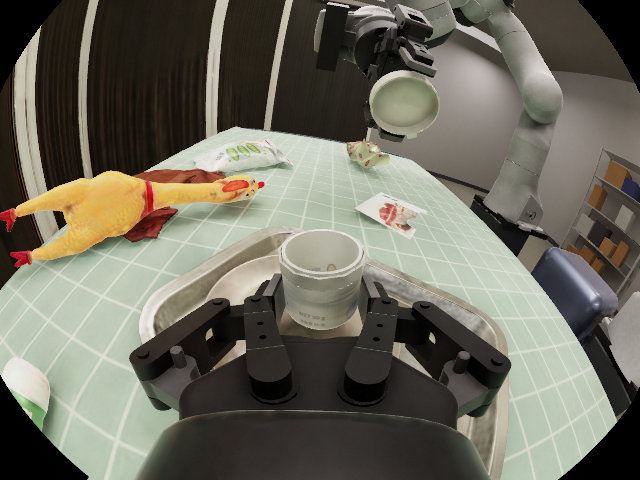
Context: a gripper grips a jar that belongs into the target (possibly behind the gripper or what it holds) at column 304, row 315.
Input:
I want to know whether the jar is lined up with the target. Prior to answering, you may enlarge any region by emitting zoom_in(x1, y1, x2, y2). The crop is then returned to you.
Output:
zoom_in(140, 140, 480, 480)
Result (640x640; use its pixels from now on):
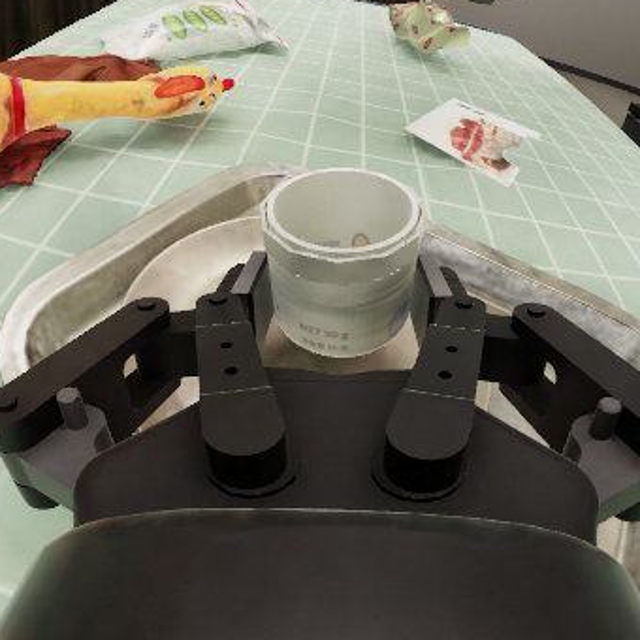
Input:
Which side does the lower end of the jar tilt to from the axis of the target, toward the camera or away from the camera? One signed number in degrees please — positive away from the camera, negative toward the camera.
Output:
0
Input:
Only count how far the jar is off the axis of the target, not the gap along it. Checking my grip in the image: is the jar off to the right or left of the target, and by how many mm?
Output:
Right, 9.6 mm
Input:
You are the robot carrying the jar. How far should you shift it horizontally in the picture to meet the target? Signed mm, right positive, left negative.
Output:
-9.6 mm
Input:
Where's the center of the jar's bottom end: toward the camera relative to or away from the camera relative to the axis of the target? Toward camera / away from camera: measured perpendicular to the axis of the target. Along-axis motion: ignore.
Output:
Away
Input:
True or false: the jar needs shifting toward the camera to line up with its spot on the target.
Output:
True
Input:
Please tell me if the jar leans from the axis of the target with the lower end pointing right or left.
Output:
Right
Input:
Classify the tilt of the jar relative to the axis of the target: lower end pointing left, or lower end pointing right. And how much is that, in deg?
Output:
Right, 10°
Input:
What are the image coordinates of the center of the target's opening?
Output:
(309, 331)
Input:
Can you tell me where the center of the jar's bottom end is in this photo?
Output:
(341, 310)
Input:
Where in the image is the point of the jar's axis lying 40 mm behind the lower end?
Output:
(342, 220)
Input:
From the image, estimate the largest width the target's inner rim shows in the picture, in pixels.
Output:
373 px
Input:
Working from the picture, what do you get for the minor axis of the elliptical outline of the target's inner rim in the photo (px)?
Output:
293 px
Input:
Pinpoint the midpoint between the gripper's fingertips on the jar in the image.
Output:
(342, 283)
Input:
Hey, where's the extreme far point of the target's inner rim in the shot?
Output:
(338, 222)
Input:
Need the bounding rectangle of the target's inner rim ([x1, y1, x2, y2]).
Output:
[117, 216, 487, 515]
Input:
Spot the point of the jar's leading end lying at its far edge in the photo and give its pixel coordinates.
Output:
(350, 270)
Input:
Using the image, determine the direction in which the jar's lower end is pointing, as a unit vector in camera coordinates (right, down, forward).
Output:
[0.00, 0.86, 0.52]
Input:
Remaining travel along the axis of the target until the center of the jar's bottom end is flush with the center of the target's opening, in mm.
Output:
5.5 mm
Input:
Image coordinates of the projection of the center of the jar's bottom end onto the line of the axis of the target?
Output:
(311, 321)
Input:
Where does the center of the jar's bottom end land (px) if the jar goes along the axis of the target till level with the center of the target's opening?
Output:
(339, 320)
